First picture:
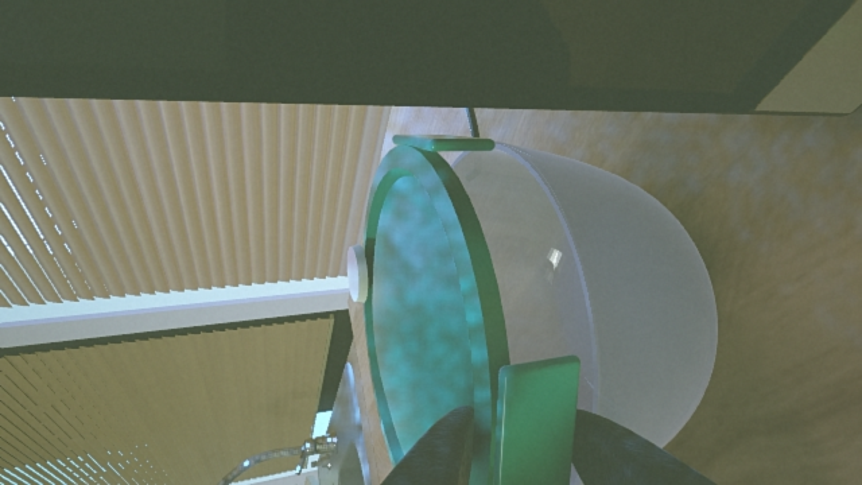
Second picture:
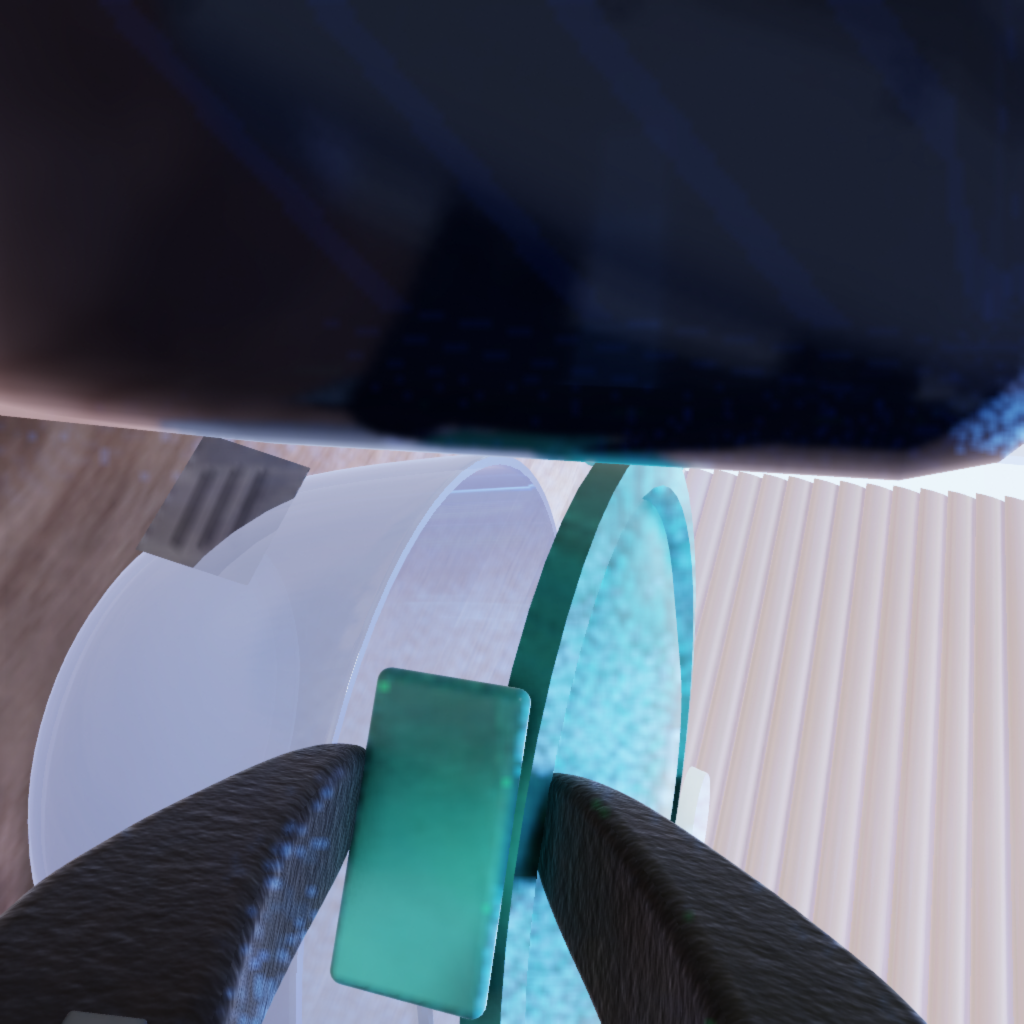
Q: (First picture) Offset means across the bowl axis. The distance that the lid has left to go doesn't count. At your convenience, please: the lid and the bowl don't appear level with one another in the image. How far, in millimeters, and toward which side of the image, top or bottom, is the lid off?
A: Toward the bottom, 1 mm

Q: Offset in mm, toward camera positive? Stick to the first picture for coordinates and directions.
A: -7 mm

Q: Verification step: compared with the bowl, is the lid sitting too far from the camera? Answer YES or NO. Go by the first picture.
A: YES
